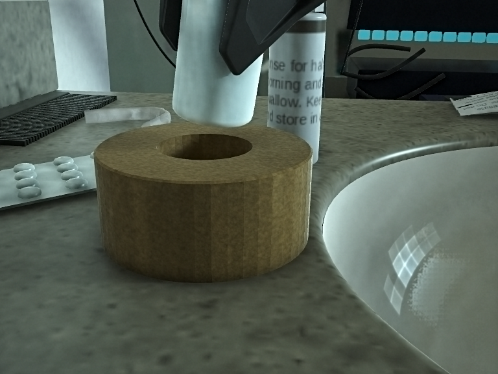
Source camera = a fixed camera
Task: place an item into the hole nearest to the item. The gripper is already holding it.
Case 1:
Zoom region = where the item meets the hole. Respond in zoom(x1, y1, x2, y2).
zoom(130, 10, 300, 180)
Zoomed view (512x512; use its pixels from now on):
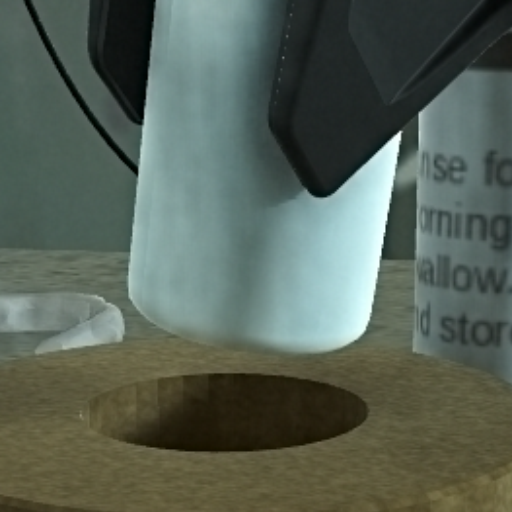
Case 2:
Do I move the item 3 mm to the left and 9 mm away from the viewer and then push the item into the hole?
No. That move goes the wrong way. Tilt the item's top 8° to the left and 6° away from the viewer, pivoting on its bottom. Shift the item 3 mm to the left and 9 mm toward the viewer. Then slide it straight in.
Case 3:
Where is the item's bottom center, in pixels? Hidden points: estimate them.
(247, 317)
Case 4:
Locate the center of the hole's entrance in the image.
(225, 409)
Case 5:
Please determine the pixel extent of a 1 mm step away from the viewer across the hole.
2.3
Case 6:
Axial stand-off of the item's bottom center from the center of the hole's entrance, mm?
9 mm
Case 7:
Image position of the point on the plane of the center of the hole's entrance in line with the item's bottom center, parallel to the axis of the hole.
(248, 390)
